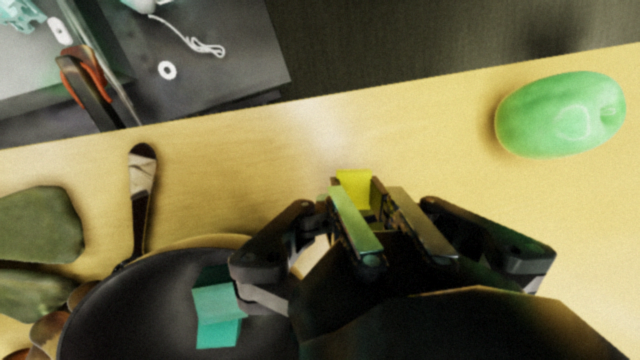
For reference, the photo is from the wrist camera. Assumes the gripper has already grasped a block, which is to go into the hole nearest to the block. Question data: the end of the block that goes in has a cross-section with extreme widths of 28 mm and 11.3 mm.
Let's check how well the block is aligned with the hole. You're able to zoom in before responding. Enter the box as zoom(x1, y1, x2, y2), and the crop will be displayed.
zoom(280, 130, 420, 270)
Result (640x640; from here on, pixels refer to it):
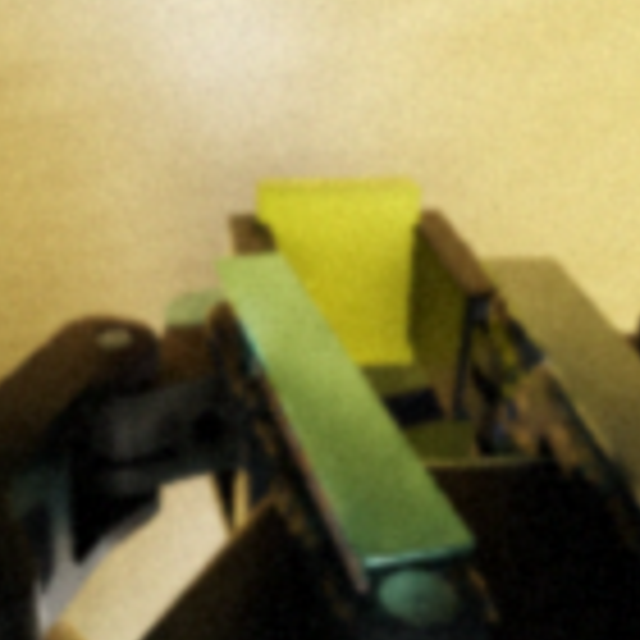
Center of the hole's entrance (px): (427, 404)
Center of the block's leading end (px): (331, 355)
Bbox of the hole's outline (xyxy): [343, 375, 515, 436]
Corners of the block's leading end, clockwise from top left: (256, 345), (401, 346), (412, 366), (257, 364)
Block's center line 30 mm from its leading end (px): (334, 196)
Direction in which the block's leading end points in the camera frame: [0.01, 0.98, 0.20]
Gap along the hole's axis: 13 mm
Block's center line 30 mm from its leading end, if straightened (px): (308, 200)
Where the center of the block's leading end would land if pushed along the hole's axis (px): (341, 420)

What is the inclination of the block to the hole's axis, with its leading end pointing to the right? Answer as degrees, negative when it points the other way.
-8.9

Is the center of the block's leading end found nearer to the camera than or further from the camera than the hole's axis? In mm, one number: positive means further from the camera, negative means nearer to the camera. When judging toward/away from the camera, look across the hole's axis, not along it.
-3

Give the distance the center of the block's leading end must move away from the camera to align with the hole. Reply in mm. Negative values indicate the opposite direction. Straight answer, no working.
3

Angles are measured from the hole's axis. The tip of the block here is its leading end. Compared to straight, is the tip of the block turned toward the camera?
Yes

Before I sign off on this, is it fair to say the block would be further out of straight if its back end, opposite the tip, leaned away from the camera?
Yes
